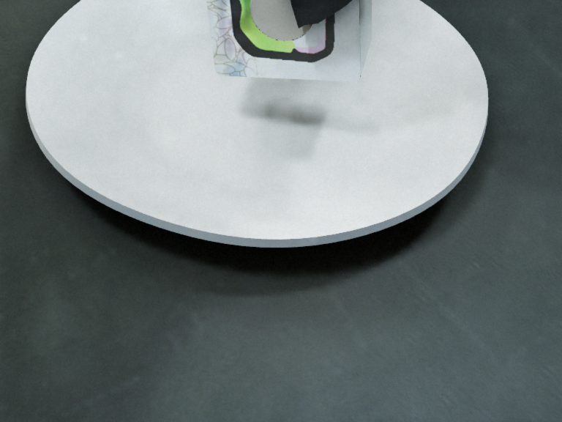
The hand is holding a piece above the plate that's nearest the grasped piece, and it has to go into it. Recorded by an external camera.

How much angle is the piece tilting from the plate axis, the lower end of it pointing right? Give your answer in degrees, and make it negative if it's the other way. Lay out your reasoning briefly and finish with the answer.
Lower end at (295, 59)
10 mm back along its center line: (292, 24)
If it were straight, that would be at (298, 27)
The difference has a component of 5.3 px left
At about 3.92 px/mm, that's 5.3 / 3.92 = 1.4 mm
Its rear end leans asin(1.4 / 10) = 8° that way, so its lower end points right
So: 8
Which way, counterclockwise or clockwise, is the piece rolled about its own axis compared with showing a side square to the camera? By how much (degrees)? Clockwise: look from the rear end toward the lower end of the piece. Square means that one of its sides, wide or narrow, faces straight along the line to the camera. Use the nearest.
Clockwise, 13°
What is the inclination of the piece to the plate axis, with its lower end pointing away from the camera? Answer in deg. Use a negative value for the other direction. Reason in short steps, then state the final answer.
If it were straight, the piece would be seen about 54° from end-on
It's seen about 62° from end-on
Its rear end leans 62 - 54 = 8° away from the camera, so its lower end points toward the camera
So: -8
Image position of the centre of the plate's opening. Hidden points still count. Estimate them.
(261, 72)
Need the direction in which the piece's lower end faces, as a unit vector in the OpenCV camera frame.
[0.07, 0.80, 0.60]
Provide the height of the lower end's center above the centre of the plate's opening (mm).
5.3 mm
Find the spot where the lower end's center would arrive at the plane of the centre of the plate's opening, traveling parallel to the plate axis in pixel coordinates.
(293, 75)
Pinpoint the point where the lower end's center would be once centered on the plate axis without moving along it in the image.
(262, 55)
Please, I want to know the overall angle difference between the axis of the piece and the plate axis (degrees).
11°
